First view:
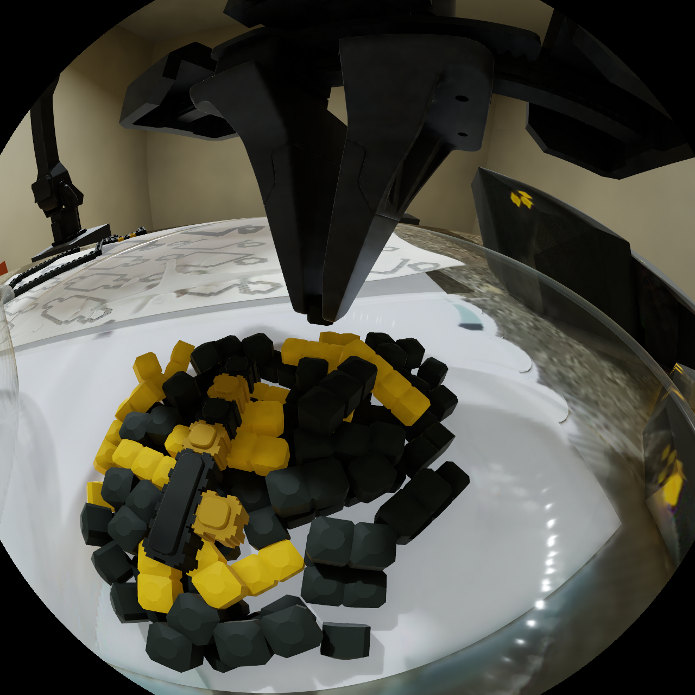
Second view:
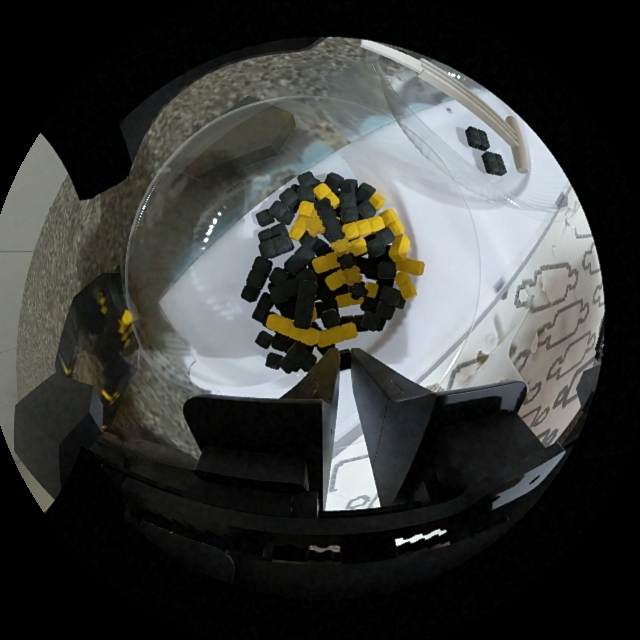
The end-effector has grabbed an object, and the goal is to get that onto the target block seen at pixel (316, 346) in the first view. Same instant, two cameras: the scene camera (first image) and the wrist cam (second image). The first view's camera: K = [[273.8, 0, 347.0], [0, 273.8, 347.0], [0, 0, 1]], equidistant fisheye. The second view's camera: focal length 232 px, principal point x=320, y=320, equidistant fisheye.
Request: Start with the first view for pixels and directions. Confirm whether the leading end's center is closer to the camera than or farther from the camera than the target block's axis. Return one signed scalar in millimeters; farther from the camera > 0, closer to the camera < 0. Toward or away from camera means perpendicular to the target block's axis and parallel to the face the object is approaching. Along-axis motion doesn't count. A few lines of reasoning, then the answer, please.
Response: The first view: leading end at x=322, y=318, target block at x=316, y=346
The second view: leading end at x=343, y=357, target block at x=336, y=336
Let g be the gap along the axis, d the offset away from the first view's camera, and s the offset to the right in the first view
s ≈ 1.5 mm
In the first view it looks 9.3 mm out along the axis: 0.79 g + 0.61 d - 0.01 s = 9.3
In the second view it looks 11.0 mm out along the axis: 0.22 g + 0.89 d + 0.39 s = 11.0
Solving: g = 3.4 mm, d = 10.9 mm
Answer: 10.9
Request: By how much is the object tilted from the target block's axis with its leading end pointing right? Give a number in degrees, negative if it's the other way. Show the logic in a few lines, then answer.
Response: Leading end at x=322, y=318
10 mm back along its center line: x=322, y=290
If it were straight, that would be at x=323, y=290
The difference has a component of 1.6 px left
At about 3.24 px/mm, that's 1.6 / 3.24 = 0.5 mm
Its tail end leans asin(0.5 / 10) = 3° that way, so its leading end points right
Answer: 3
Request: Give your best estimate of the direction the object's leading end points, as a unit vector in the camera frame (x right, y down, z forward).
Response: [-0.04, 0.79, 0.61]
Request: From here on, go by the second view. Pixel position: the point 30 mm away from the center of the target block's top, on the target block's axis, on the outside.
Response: x=337, y=353
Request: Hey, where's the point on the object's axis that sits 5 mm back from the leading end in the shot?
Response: x=344, y=360
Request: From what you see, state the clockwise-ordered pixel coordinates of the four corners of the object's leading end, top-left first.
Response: x=333, y=351, x=350, y=347, x=353, y=363, x=337, y=367
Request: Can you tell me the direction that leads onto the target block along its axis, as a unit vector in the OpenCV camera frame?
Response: [0.06, -0.16, 0.99]
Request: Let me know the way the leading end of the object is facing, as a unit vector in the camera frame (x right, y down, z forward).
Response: [0.01, -0.14, 0.99]
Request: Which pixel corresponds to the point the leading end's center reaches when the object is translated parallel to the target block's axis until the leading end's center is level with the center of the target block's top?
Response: x=343, y=355
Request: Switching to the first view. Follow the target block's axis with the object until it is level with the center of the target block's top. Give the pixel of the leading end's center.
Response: x=322, y=326
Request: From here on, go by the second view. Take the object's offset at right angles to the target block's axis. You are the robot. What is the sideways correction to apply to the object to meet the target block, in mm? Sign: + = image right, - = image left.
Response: -2.4 mm
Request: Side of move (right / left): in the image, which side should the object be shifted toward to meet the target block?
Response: Left
